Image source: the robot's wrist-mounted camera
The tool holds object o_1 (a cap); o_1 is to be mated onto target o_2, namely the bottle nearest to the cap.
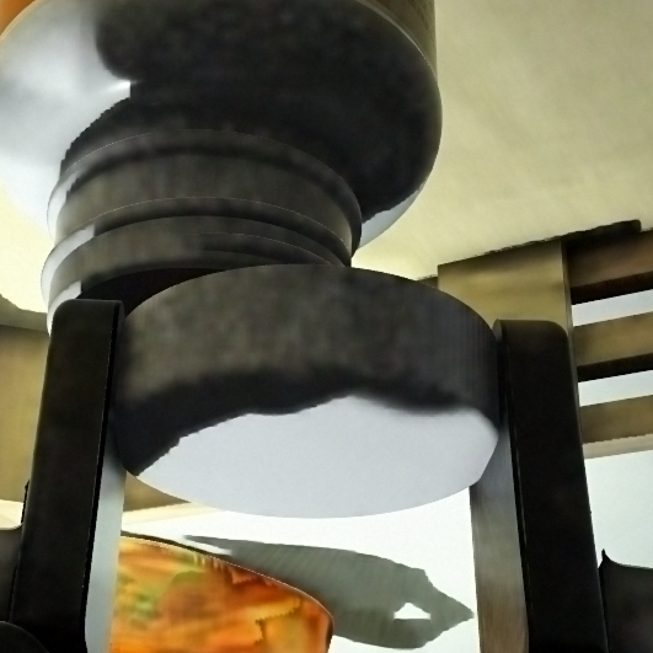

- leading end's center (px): [302, 359]
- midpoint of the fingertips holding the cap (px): [303, 350]
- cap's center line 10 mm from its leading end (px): [301, 445]
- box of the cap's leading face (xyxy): [113, 263, 498, 433]
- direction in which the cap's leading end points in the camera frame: [0.06, -0.90, 0.42]
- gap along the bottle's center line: 7 mm
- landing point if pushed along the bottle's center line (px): [303, 305]
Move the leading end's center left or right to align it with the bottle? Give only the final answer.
left
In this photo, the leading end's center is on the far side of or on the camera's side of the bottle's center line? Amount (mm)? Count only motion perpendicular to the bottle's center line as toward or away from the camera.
camera's side, 8 mm
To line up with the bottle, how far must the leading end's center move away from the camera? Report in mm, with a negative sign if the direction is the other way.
8
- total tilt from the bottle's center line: 0.4°
